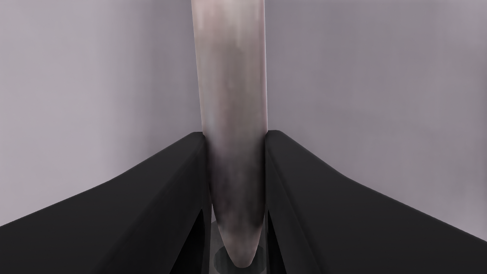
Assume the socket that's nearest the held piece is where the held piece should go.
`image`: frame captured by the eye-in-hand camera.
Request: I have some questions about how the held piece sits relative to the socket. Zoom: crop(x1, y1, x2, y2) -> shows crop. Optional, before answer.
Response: crop(110, 54, 330, 274)
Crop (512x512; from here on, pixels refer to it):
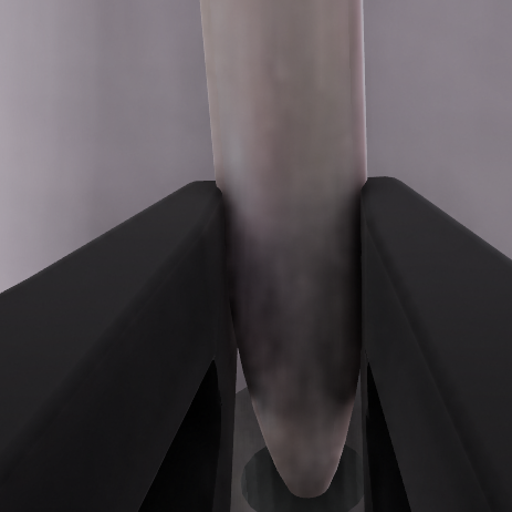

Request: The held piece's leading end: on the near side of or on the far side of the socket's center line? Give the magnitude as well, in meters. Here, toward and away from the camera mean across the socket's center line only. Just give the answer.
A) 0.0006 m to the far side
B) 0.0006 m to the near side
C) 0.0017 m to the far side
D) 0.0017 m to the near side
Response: D

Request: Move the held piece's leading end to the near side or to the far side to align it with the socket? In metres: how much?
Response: 0.0017 m to the far side
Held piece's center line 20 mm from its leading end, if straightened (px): (296, 279)
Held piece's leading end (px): (308, 484)

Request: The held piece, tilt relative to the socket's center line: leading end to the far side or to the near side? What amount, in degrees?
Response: 4° to the near side
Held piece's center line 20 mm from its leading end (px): (296, 270)
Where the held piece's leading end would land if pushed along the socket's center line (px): (309, 492)
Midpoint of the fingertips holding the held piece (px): (296, 250)
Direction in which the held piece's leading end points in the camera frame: [0.04, 0.91, 0.41]
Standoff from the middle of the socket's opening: 0.0009 m
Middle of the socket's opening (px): (304, 478)
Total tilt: 4°
